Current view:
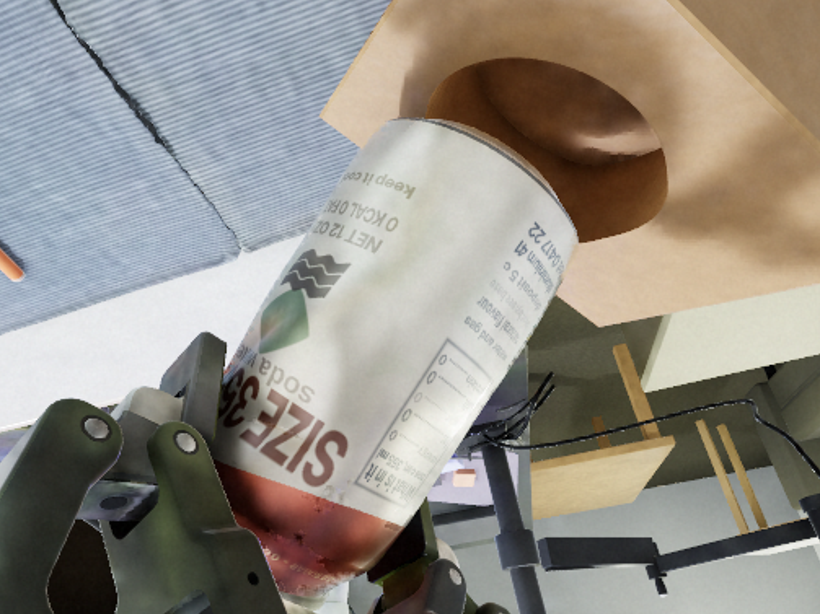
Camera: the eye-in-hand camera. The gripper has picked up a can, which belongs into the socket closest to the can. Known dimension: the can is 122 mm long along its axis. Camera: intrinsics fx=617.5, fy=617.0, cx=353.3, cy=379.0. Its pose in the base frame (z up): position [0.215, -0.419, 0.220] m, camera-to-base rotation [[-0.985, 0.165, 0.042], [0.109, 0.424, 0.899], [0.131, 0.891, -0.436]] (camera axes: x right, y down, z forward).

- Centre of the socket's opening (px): x=538, y=166
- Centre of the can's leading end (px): x=486, y=185
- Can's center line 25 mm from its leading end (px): x=437, y=257
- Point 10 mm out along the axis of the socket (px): x=523, y=194
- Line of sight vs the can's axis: 68 degrees
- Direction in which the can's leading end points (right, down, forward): [0.56, -0.83, 0.03]
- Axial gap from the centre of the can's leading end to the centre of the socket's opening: 9.7 mm
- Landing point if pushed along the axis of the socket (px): x=501, y=158
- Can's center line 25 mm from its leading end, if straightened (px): x=449, y=256
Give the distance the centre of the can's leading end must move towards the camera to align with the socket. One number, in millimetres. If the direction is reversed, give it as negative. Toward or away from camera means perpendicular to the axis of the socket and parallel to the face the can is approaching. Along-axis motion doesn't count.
3.8
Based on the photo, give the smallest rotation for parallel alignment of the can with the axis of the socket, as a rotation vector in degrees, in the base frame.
[8, -9, -5]
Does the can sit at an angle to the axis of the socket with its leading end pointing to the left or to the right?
Right
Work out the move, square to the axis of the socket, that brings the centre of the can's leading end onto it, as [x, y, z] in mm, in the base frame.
[-8.7, -1.4, 6.6]
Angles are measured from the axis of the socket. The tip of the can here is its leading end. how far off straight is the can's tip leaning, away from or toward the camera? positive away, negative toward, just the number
-11°
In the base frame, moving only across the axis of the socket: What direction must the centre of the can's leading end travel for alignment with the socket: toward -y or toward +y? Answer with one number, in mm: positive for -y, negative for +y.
1.4
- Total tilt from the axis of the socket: 13 degrees
